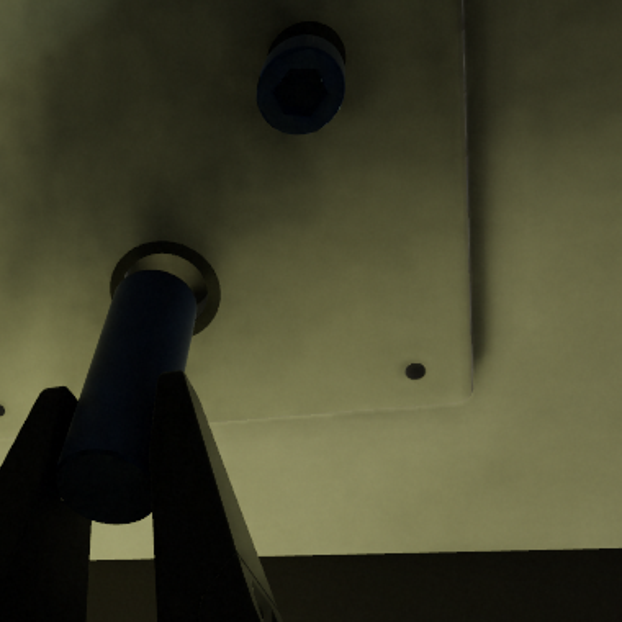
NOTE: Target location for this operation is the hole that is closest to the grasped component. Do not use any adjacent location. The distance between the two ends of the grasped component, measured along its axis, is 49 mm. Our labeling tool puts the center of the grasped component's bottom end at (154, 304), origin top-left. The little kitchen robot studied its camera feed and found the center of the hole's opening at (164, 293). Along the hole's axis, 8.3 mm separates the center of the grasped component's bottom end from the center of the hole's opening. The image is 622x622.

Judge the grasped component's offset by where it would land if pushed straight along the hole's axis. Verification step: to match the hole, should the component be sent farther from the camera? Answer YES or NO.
YES
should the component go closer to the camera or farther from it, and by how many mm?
farther from the camera, 2 mm
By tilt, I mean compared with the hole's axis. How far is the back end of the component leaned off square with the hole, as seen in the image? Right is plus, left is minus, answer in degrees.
3°
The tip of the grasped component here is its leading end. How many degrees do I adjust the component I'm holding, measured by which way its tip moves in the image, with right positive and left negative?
3°
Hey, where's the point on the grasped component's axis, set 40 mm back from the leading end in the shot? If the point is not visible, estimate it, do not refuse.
(116, 448)
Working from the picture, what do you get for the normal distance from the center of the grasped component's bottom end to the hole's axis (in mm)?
2 mm
